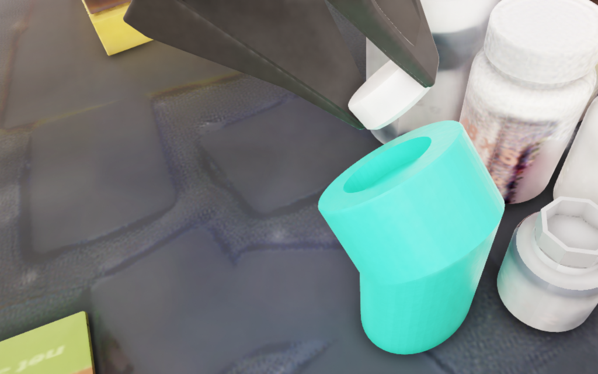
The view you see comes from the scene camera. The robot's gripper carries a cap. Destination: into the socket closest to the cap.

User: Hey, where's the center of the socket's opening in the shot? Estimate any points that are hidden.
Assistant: [385, 164]
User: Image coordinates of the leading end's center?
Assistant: [403, 102]
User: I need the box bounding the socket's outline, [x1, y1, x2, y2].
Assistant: [343, 136, 431, 192]
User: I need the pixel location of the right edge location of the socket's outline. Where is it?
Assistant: [430, 138]
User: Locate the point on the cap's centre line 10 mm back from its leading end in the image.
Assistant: [382, 78]
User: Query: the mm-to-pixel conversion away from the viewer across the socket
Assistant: 0.9
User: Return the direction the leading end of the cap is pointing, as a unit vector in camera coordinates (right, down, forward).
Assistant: [0.68, 0.71, 0.19]
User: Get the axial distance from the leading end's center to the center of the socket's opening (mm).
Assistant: 11.4
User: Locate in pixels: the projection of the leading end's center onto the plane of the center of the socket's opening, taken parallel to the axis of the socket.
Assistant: [421, 134]
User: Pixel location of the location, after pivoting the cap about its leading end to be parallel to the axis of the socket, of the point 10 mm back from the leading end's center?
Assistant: [387, 74]
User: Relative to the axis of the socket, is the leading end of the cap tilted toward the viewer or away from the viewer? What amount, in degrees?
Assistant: 1° away
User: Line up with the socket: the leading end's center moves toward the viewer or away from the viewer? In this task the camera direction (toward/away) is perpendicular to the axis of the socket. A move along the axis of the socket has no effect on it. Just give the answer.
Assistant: toward
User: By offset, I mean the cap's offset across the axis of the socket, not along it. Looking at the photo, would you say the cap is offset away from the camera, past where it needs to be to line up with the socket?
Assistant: Yes
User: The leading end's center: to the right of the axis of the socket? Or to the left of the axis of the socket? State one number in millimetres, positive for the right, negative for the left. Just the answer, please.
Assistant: 13.7
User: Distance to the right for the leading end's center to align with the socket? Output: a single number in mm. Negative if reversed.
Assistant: -13.7
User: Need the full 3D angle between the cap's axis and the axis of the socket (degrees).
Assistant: 10
